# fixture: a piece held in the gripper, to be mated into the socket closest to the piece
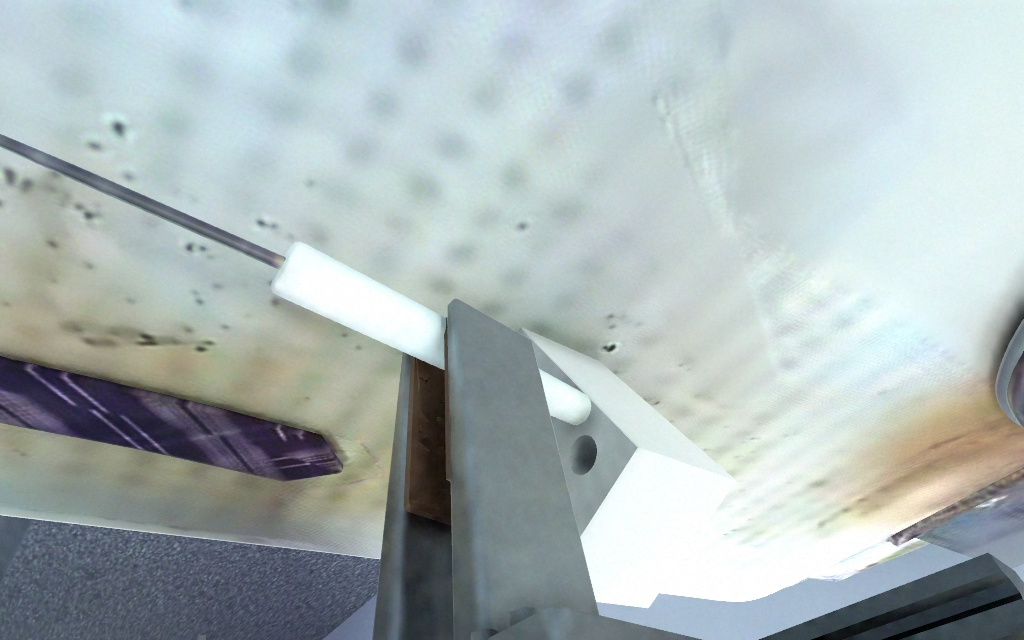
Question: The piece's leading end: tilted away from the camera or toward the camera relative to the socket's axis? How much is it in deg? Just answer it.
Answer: 0.7° away

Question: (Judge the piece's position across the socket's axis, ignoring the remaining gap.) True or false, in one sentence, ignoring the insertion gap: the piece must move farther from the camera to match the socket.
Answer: False, it must not move farther from the camera.

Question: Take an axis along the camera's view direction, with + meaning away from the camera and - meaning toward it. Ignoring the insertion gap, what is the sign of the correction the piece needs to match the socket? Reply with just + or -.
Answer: -

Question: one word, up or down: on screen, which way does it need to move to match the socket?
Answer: down

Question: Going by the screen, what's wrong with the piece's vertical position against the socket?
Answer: It's high
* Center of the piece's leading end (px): [581, 410]
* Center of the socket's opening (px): [582, 454]
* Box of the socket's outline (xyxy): [569, 434, 596, 475]
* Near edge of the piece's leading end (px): [592, 413]
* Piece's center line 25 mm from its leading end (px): [521, 381]
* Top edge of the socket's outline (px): [588, 435]
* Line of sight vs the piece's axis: 49.3°
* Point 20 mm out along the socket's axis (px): [530, 438]
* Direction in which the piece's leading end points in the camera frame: [0.76, 0.42, 0.50]
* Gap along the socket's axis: 0 mm
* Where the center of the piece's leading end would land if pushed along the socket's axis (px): [582, 411]
